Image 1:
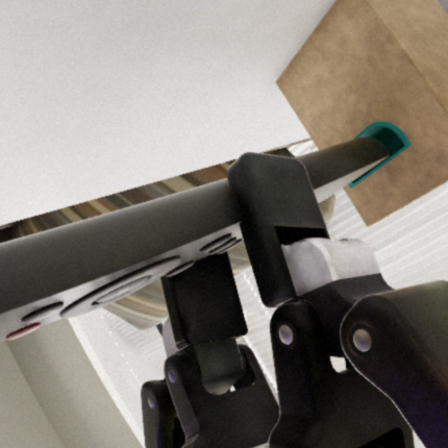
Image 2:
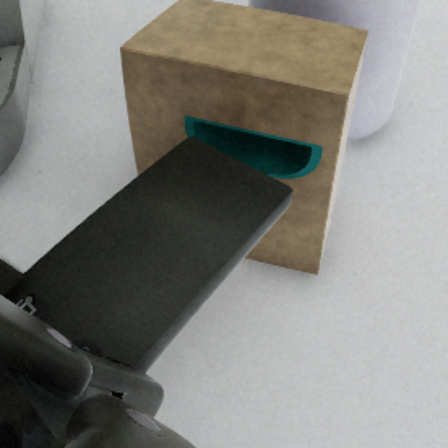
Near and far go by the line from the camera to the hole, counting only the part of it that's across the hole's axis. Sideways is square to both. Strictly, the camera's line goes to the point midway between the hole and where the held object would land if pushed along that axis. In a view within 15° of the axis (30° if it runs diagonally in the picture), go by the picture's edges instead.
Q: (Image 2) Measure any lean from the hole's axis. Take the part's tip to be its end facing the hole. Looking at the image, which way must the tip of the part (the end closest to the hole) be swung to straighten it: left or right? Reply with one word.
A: left
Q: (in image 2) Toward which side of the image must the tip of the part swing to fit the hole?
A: Left
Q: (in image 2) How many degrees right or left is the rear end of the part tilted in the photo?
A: 17.1° left.
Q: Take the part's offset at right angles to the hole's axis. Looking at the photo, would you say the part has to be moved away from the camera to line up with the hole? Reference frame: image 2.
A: Yes
